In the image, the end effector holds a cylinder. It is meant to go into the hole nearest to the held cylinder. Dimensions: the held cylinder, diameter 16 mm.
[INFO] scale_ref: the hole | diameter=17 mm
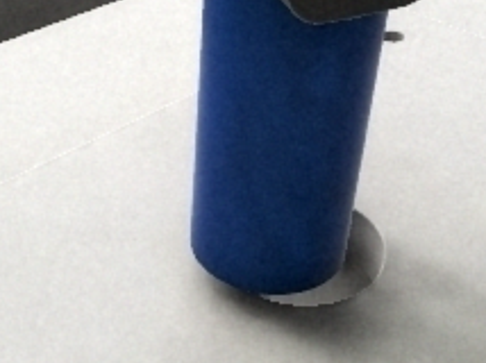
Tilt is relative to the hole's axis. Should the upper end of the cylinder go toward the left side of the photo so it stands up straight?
Yes
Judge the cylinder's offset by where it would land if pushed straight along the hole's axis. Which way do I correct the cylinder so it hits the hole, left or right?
right
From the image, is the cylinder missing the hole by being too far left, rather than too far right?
Yes
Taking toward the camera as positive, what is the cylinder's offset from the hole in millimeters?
1 mm
